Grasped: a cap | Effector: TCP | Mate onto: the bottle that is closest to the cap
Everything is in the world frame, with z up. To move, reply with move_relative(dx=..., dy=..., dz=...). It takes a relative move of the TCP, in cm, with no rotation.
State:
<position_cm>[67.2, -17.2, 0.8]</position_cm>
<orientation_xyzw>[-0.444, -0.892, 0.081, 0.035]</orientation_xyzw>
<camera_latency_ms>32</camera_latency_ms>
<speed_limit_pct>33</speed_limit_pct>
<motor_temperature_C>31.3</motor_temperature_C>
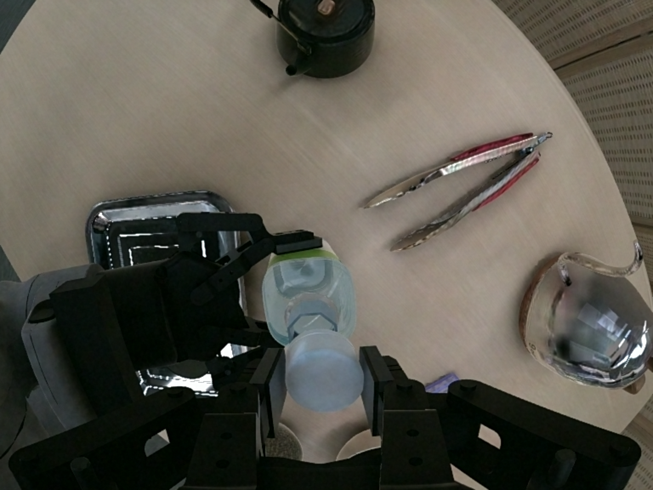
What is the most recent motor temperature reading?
31.3 C

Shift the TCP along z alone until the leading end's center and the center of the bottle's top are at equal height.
move_relative(dx=0.0, dy=0.0, dz=-2.3)
